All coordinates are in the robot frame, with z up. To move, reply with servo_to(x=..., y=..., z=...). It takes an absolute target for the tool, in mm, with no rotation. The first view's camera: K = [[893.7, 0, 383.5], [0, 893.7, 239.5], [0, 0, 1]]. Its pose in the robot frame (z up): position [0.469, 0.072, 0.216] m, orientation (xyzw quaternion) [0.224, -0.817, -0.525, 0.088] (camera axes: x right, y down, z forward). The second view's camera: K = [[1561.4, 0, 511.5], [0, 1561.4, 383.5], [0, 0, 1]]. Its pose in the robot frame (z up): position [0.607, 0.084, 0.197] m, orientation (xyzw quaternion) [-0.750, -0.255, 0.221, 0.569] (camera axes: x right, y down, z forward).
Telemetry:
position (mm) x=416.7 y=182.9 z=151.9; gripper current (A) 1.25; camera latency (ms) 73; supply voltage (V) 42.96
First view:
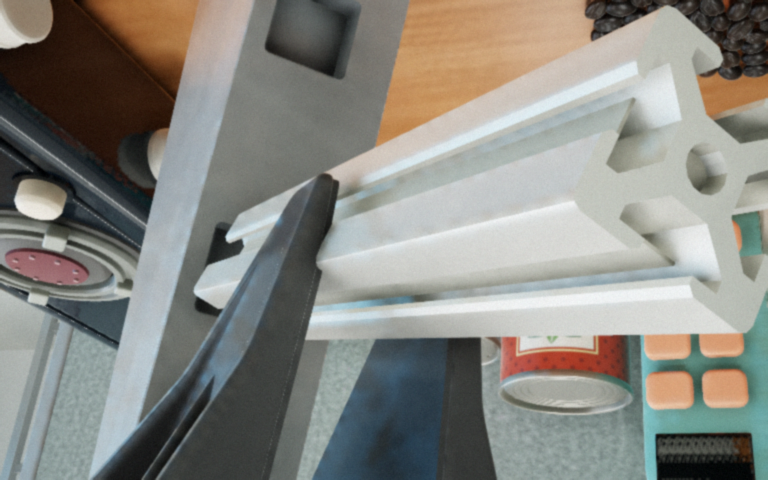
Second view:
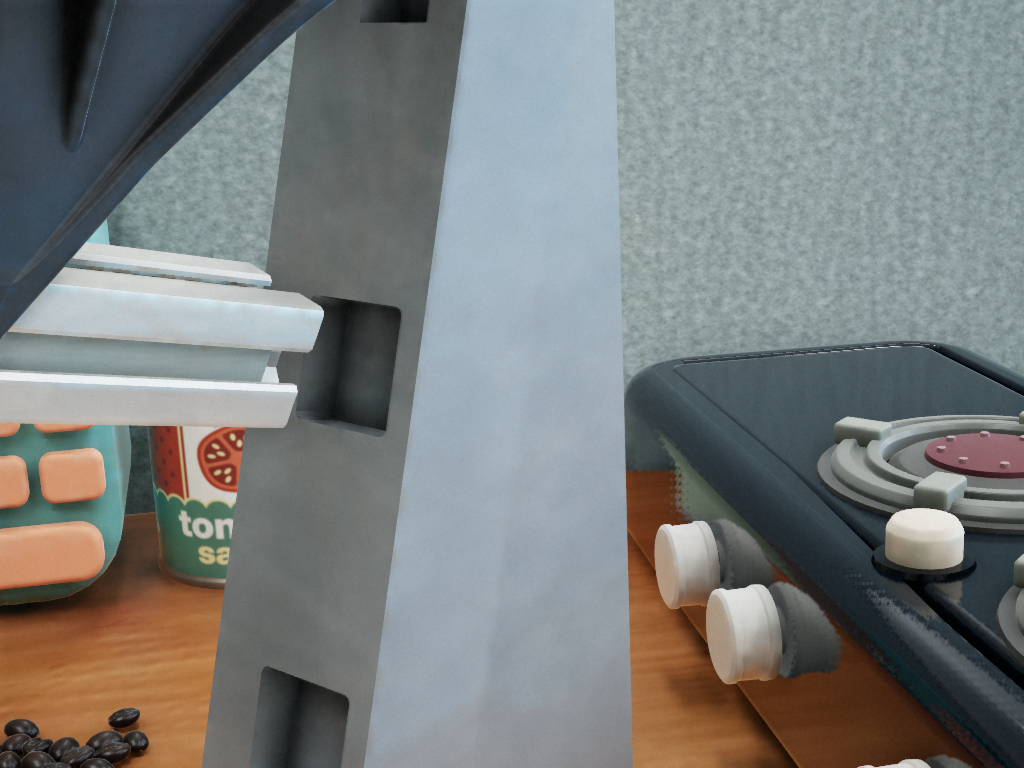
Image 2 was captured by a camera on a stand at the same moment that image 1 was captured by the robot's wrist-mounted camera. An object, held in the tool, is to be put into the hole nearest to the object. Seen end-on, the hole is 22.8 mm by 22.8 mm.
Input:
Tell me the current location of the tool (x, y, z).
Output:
x=416.7 y=182.9 z=151.9
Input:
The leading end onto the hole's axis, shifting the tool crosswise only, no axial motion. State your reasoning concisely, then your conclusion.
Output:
Now at x=416.7 y=182.9 z=151.9
Move by x=-4.8 y=-0.7 z=-2.5
x: 416.7 - 4.8 = 411.9
y: 182.9 - 0.7 = 182.2
z: 151.9 - 2.5 = 149.4
Answer: servo_to(x=411.9, y=182.2, z=149.4)
